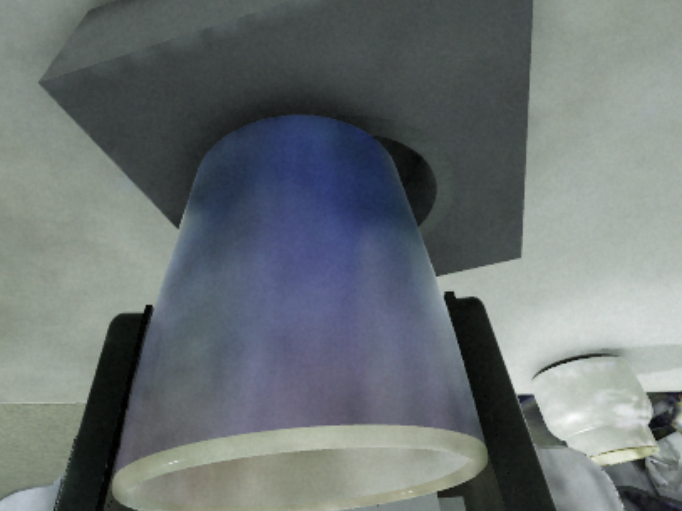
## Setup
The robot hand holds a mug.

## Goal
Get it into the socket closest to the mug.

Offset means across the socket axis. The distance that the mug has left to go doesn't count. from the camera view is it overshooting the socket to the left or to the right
to the left

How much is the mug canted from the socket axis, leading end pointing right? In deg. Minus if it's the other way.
+1

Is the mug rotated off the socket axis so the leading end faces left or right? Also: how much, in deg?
1° right

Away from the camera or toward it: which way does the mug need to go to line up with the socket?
away
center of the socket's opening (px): (340, 205)
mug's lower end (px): (298, 185)
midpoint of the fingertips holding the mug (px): (301, 299)
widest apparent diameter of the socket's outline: 196 px
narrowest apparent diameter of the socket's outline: 123 px
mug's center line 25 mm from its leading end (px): (300, 266)
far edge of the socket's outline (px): (342, 258)
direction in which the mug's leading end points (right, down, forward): [-0.07, -0.69, 0.72]
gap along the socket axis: 2.3 mm
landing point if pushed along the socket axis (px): (298, 179)
